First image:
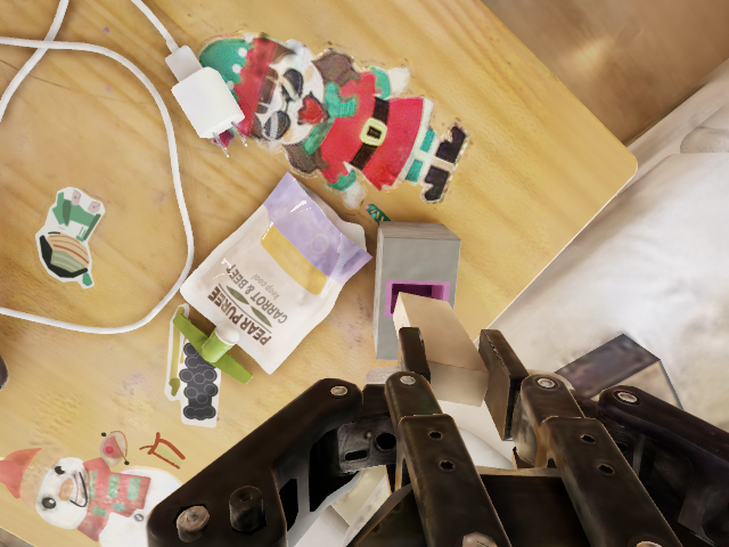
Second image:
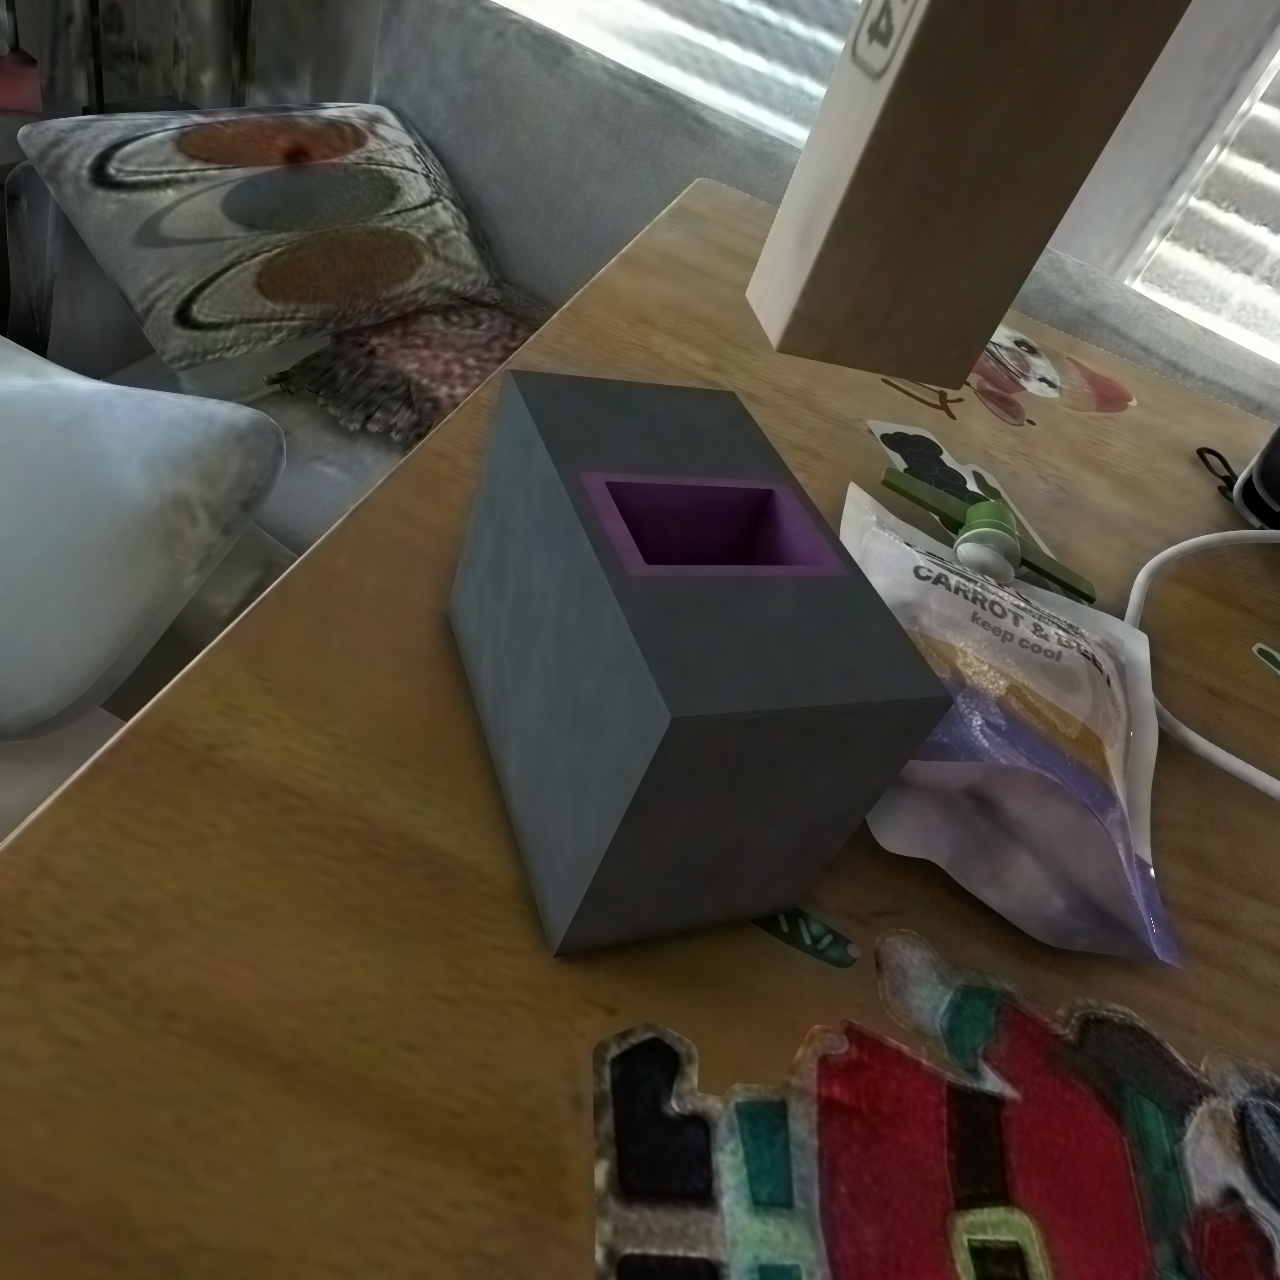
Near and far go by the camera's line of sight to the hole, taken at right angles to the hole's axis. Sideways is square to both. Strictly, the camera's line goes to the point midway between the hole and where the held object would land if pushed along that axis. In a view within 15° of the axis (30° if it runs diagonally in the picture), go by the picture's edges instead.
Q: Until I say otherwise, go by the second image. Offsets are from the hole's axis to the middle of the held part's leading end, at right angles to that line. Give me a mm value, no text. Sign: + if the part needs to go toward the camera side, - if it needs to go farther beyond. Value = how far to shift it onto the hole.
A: -2.5

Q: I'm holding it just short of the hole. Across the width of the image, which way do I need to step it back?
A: To the left.

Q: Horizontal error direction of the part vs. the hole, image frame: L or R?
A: R

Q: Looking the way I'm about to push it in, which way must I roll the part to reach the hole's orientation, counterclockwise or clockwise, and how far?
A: Counterclockwise, 10°.

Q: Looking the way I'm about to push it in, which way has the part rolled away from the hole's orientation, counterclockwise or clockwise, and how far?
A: Clockwise, 10°.

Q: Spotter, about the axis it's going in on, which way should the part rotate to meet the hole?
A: Counterclockwise

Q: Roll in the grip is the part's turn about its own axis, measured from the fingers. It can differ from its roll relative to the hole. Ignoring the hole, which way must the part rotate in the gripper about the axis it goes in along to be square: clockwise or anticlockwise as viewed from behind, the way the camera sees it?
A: anticlockwise
